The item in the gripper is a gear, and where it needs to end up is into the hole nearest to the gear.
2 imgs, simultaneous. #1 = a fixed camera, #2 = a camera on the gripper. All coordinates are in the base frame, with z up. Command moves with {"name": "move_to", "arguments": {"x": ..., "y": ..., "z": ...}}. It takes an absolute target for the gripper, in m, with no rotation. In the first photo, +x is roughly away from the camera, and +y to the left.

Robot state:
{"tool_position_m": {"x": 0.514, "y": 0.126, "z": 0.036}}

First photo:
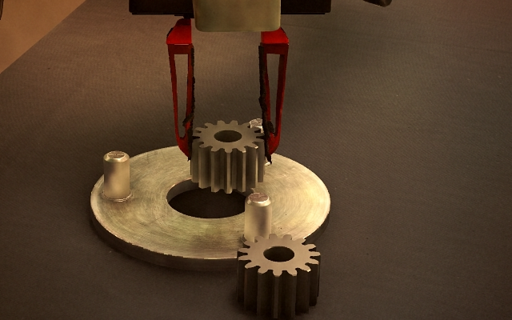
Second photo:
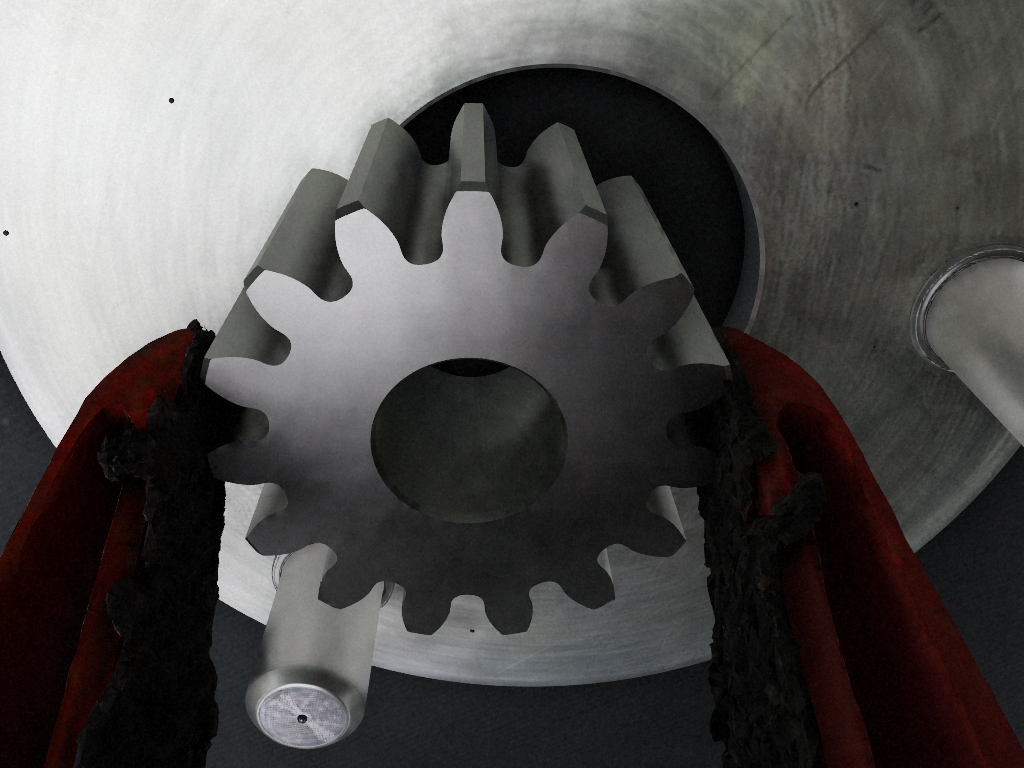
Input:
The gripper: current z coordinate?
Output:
0.036
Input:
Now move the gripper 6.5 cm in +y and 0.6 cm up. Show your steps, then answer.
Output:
Now at {"x": 0.514, "y": 0.126, "z": 0.036}
Move by {"x": 0.000, "y": 0.065, "z": 0.006}
x: 0.514 + 0.000 = 0.514
y: 0.126 + 0.065 = 0.191
z: 0.036 + 0.006 = 0.042
So: {"name": "move_to", "arguments": {"x": 0.514, "y": 0.191, "z": 0.042}}
